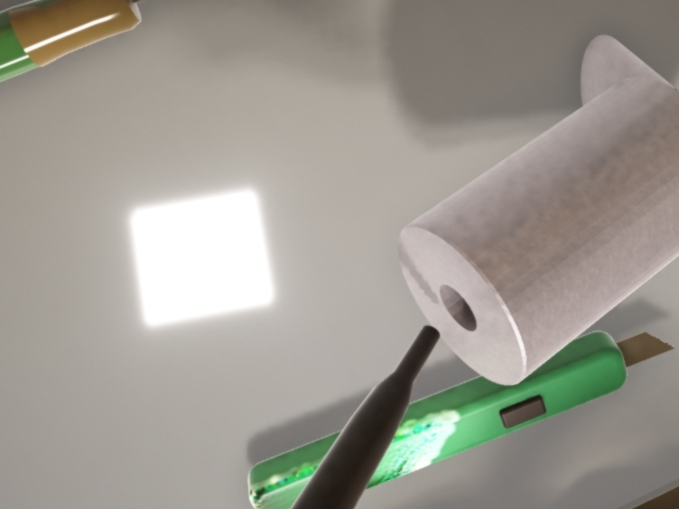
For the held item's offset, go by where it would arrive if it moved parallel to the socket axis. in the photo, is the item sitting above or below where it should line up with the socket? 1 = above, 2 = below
2
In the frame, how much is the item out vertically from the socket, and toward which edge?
0.7 mm, toward the bottom edge
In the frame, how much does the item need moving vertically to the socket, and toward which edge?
0.7 mm, toward the top edge
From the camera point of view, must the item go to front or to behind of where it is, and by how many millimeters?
To front, 5.3 mm
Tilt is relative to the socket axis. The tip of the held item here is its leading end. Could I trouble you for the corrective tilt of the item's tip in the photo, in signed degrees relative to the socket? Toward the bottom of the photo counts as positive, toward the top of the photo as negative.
+16.8°
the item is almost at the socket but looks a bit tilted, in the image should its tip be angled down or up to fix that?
its tip should be angled down.
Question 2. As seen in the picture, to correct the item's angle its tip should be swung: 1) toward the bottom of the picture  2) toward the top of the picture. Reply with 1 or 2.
1
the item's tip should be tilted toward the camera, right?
yes
